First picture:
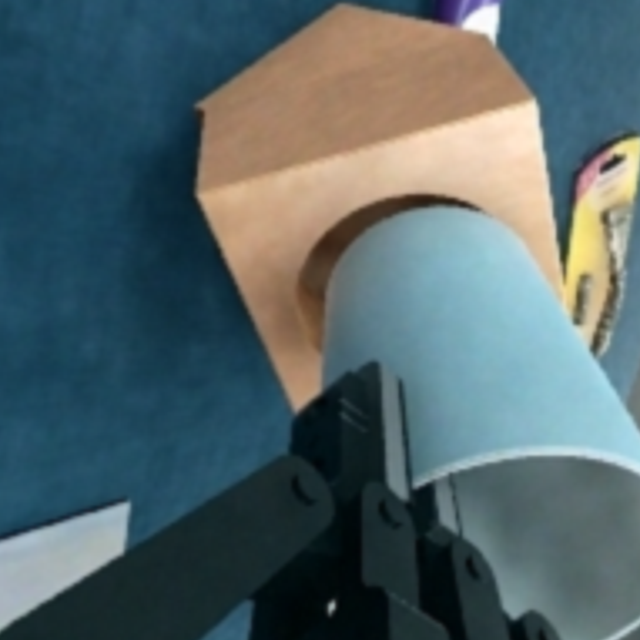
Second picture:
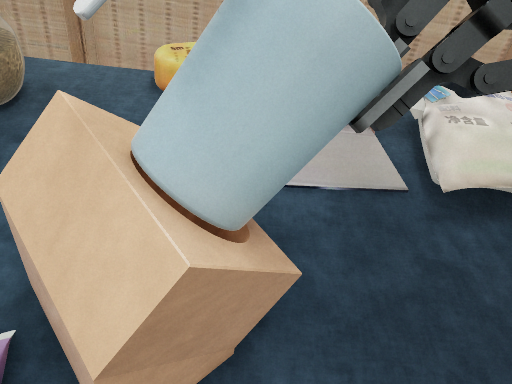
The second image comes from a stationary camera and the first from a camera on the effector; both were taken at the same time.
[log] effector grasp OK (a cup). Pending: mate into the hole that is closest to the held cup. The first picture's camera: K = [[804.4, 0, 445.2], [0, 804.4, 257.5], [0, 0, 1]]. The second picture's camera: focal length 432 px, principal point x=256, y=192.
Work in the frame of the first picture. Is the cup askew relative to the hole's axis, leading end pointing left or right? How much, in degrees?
2° right
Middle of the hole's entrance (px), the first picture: x=411, y=294
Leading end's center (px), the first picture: x=431, y=293
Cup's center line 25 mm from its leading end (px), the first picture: x=444, y=345
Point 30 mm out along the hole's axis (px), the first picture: x=428, y=356
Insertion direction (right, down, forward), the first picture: [-0.20, -0.54, 0.81]
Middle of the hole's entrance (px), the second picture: x=193, y=192
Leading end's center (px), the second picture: x=186, y=186
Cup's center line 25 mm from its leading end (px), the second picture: x=219, y=146
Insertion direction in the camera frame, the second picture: [-0.63, 0.75, 0.19]
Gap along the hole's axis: 2 mm
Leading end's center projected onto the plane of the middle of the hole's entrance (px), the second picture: x=184, y=188
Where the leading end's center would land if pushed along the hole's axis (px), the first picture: x=430, y=290
